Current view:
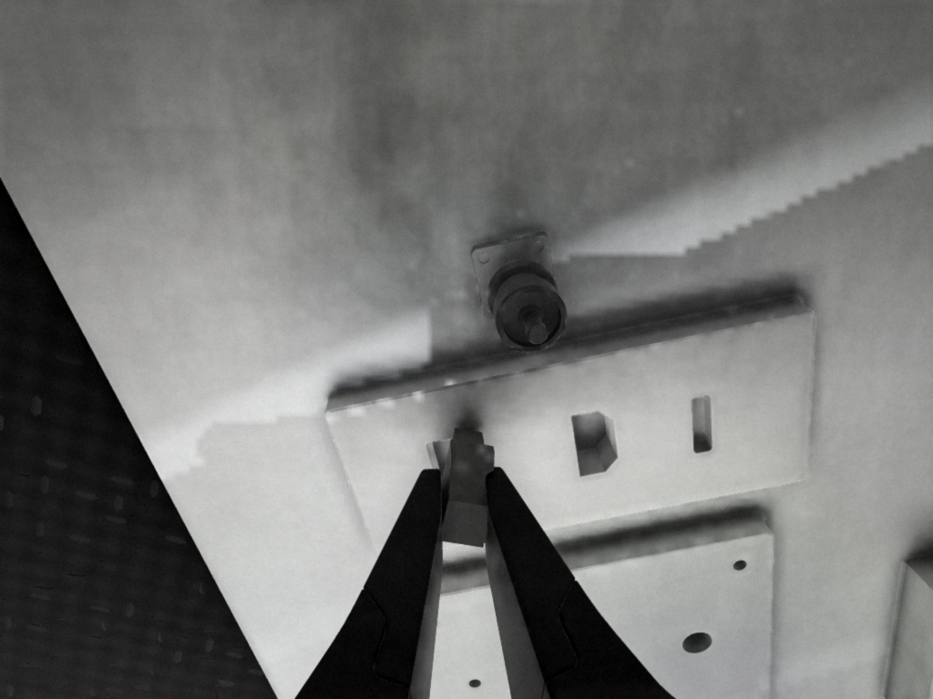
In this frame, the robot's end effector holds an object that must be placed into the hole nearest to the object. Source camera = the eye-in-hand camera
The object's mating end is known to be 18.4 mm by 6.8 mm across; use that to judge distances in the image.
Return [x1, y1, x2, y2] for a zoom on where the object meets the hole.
[340, 350, 550, 560]
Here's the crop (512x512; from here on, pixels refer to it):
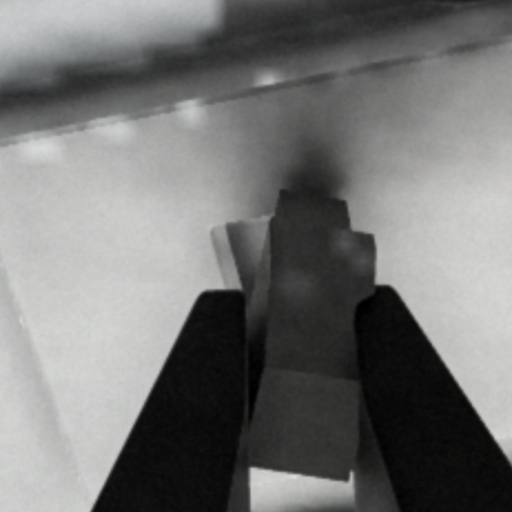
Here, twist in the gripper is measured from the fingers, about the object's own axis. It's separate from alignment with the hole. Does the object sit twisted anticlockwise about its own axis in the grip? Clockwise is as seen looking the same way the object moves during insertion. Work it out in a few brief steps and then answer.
Across its leading end, its midline runs from (261, 271) to (327, 282)
Square in the fingers, that would run from (260, 278) to (327, 275)
So it's rolled about 13° clockwise
Answer: no
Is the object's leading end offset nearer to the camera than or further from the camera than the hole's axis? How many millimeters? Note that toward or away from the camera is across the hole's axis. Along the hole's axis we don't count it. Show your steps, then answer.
Leading end at (294, 277), hole at (266, 298)
Gap along the axis ≈ 2.9 mm
Pushed straight in, it lands at (293, 260)
Its miss has a component of 36.8 px nearer to the camera
Scale that way ≈ 8.02 px/mm
Offset = 36.8 / 8.02 = 4.6 mm
Answer: 4.6 mm nearer
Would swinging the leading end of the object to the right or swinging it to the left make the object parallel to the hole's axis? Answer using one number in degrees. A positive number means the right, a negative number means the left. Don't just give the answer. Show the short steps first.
Leading end at (294, 277)
20 mm back along its center line: (303, 388)
If it were straight, that would be at (302, 413)
The difference has a component of 2.1 px to the right
At about 11.42 px/mm, that's 2.1 / 11.42 = 0.2 mm
Its back end leans asin(0.2 / 20) = 1° that way, so its leading end points to the left
Answer: 1
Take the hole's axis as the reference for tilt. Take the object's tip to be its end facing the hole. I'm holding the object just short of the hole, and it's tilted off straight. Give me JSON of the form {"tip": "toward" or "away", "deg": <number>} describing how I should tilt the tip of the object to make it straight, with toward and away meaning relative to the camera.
{"tip": "toward", "deg": 8}
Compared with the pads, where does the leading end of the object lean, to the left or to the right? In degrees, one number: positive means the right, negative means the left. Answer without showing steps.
0
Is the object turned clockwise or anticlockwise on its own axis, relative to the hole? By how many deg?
24° clockwise
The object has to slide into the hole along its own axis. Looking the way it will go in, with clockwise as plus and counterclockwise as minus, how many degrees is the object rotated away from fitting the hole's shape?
+24°
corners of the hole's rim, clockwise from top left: (208, 228), (282, 213), (320, 364), (250, 378)
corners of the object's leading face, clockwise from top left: (280, 188), (346, 200), (308, 361), (243, 351)
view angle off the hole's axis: 37°
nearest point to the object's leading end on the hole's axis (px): (266, 315)
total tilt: 8°
